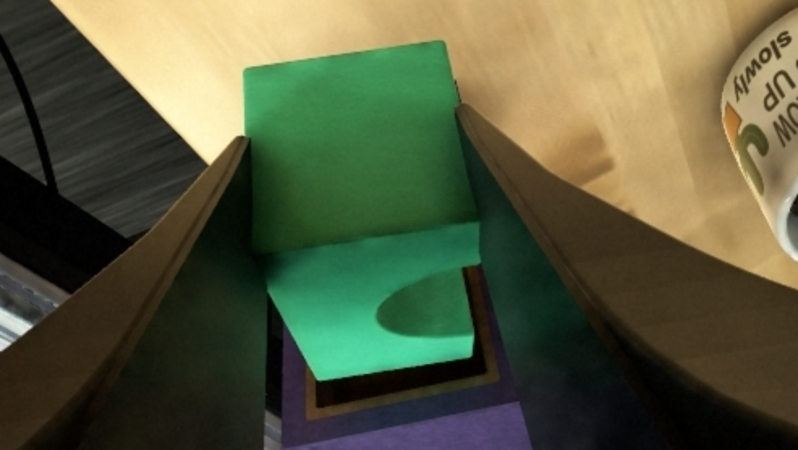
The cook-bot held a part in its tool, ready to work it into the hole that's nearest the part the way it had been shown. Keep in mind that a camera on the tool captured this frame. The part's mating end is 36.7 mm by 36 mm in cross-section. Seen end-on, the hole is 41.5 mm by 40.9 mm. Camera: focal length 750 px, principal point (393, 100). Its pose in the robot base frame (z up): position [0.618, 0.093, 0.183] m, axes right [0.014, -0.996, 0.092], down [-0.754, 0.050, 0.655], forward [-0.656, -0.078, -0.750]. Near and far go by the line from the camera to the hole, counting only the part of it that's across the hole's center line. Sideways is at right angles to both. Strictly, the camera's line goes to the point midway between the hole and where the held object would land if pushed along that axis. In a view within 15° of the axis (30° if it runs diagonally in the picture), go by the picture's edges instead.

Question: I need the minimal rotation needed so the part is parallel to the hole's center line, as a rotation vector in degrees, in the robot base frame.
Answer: [-4, 14, 9]

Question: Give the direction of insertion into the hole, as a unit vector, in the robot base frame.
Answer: [-0.97, -0.25, 0.00]

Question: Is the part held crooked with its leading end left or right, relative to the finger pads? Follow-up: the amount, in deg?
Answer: 1° left

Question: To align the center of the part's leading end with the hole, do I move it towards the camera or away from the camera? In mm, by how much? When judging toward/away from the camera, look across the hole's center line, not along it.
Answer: 0.3 mm away

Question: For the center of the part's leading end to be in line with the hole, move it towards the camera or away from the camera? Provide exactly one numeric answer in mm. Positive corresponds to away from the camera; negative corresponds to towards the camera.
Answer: 0.3

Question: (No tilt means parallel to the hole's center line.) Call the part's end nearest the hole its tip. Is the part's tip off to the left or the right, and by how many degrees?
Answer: The left, 5°

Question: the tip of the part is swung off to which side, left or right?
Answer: left

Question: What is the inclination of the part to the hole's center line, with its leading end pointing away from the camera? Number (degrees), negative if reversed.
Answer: 16

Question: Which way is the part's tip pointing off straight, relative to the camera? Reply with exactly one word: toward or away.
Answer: away

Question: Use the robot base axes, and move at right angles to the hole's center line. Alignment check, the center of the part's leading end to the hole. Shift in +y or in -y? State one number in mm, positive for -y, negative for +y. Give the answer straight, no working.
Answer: -0.3
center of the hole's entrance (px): (393, 315)
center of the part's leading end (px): (385, 295)
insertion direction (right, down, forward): [0.24, 0.72, 0.66]
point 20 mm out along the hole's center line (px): (373, 270)
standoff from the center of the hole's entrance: 9.5 mm
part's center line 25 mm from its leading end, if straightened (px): (357, 234)
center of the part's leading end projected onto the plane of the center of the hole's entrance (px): (394, 316)
